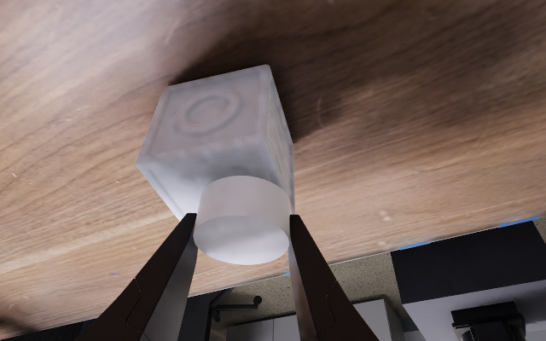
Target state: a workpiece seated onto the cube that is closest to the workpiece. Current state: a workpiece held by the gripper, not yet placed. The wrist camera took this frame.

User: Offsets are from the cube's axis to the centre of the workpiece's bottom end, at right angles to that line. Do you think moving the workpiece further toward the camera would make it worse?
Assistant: Yes

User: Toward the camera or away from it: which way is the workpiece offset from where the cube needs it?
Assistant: Toward

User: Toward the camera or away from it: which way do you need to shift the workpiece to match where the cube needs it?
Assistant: Away

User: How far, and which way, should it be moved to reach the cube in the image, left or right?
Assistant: 10.2 mm left

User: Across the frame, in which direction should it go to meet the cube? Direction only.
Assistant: left

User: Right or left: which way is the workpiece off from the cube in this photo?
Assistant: It's off to the right.
